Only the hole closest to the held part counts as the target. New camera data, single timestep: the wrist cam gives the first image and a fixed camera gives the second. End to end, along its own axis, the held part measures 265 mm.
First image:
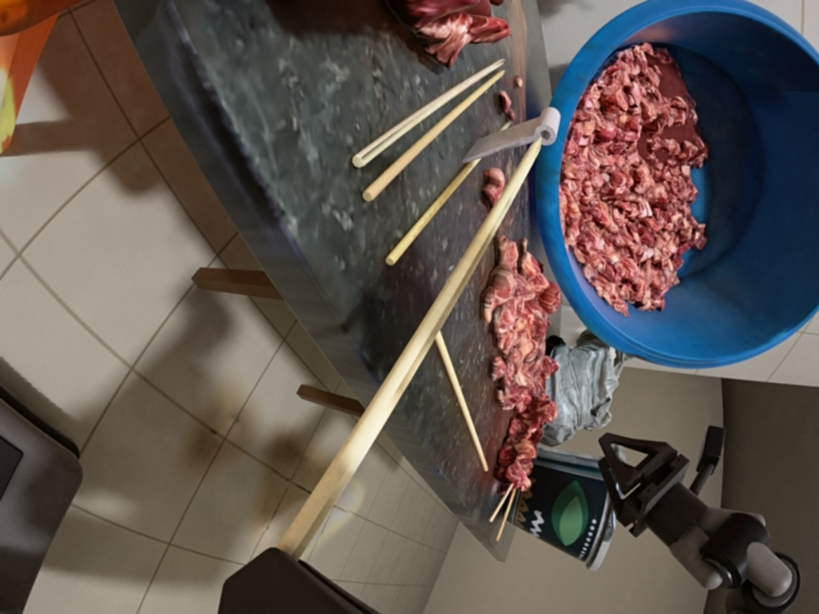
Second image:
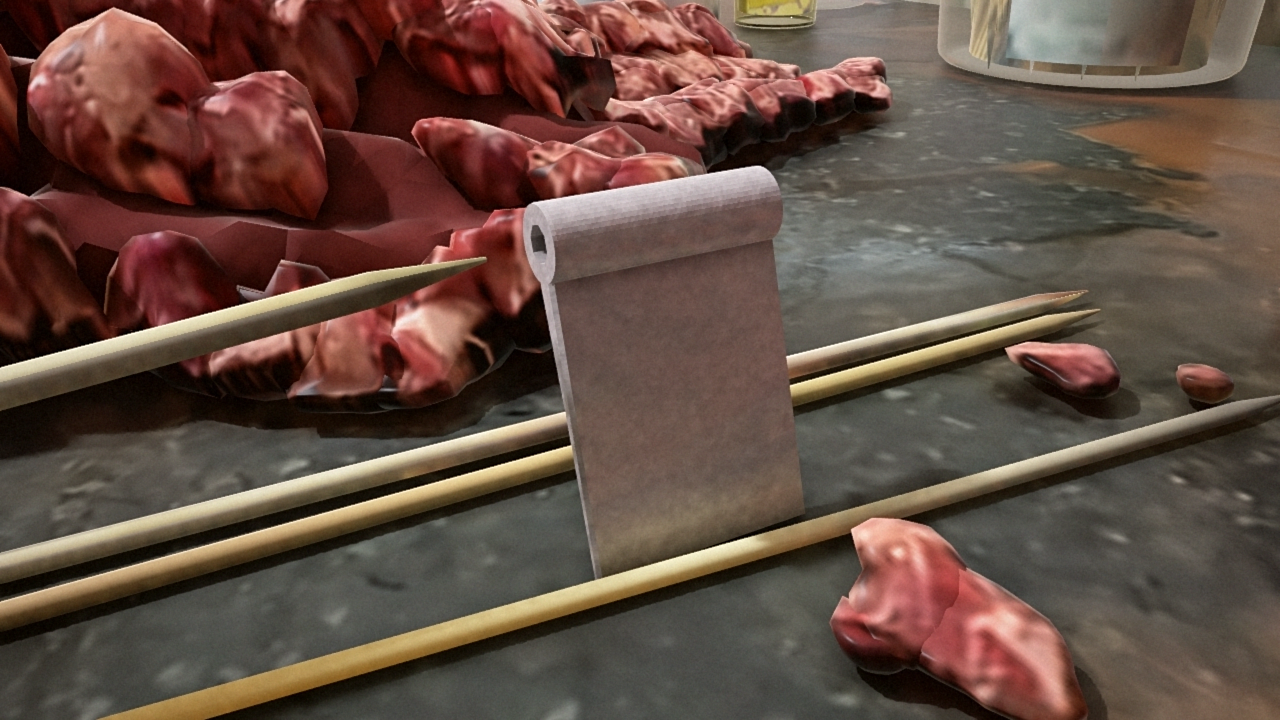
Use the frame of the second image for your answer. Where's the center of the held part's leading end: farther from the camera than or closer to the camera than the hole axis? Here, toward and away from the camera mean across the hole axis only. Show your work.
The second image: leading end at [486, 259], hole at [538, 244]
The first image: leading end at [541, 137], hole at [545, 135]
Let g be the gap along the axis, d the offset away from the second image's camera, and s the offset downward in the second image
s ≈ 0.7 mm
In the second image it looks 7.5 mm out along the axis: 0.94 g + 0.35 d = 7.5
In the first image it looks 1.8 mm out along the axis: 0.33 g - 0.71 d + 0.62 s = 1.8
Solving: g = 7.4 mm, d = 1.5 mm
So: Farther
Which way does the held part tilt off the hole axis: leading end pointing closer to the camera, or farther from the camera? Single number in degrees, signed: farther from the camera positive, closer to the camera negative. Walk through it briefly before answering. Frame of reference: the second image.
If it were straight, the held part would be seen about 72° from end-on
It's seen about 74° from end-on
Its rear end leans 74 - 72 = 2° farther from the camera, so its leading end points closer to the camera
So: -2
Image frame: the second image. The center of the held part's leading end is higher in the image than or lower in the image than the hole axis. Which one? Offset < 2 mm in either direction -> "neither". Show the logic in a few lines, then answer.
Leading end at [486, 259], hole at [538, 244]
Gap along the axis ≈ 7.5 mm
Pushed straight in, it lands at [535, 250]
Its miss has a component of 4.9 px down in the image
Scale that way ≈ 7.13 px/mm
Offset = 4.9 / 7.13 = 0.7 mm
So: neither
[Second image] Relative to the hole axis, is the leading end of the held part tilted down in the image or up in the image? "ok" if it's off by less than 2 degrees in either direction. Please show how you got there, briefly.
Leading end at [486, 259]
50 mm back along its center line: [96, 363]
If it were straight, that would be at [86, 333]
The difference has a component of 32.0 px down in the image
At about 8.46 px/mm, that's 32.0 / 8.46 = 3.8 mm
Its rear end leans asin(3.8 / 50) = 4° that way, so its leading end points up in the image
So: Up
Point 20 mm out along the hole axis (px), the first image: [541, 148]
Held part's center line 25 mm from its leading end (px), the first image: [531, 155]
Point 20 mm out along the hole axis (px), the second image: [399, 270]
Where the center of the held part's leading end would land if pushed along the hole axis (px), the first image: [542, 133]
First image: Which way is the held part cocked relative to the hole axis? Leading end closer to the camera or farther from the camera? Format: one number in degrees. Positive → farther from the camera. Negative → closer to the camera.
-2
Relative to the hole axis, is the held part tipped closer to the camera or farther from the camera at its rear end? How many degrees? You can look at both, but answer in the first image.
2 degrees farther
